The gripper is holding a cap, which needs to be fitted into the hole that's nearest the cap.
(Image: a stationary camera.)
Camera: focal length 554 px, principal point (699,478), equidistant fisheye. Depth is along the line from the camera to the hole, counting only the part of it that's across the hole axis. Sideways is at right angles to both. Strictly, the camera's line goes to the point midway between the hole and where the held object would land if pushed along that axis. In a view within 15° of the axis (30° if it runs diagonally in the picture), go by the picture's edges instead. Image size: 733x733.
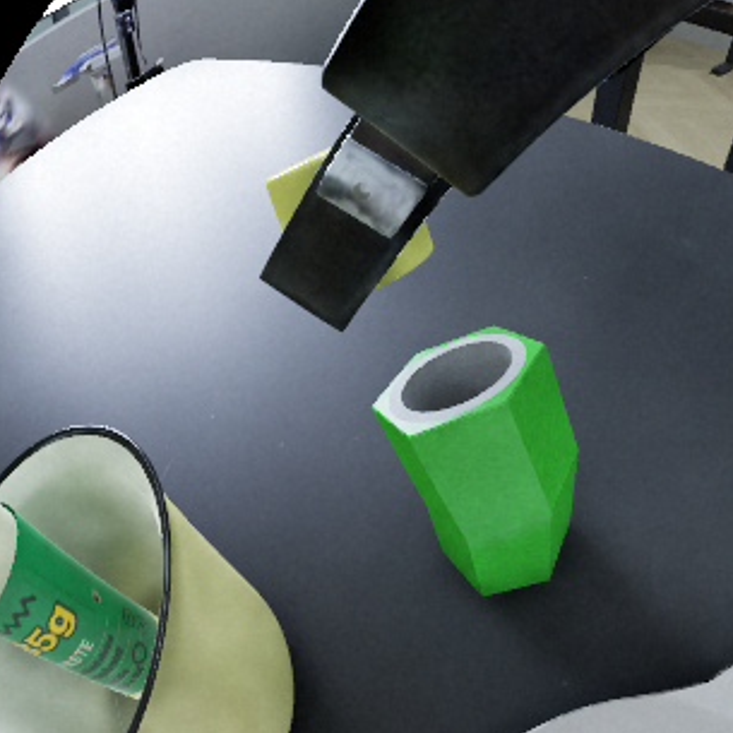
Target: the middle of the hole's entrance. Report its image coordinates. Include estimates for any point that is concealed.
(455,374)
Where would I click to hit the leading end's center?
(371,272)
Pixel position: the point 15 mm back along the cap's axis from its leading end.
(349,211)
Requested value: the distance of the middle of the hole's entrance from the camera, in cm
14.6 cm
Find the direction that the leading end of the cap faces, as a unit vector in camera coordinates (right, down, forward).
[0.08, 0.70, 0.71]
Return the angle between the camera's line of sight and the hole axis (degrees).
63
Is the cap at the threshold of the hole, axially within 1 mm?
No
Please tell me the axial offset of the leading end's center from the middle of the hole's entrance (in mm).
34.3
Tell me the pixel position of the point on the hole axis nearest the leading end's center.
(409,252)
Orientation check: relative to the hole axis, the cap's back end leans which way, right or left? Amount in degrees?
0°
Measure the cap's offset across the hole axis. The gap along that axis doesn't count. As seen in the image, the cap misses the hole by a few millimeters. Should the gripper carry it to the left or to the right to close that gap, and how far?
To the right, 9.6 mm
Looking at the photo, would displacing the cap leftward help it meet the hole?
No
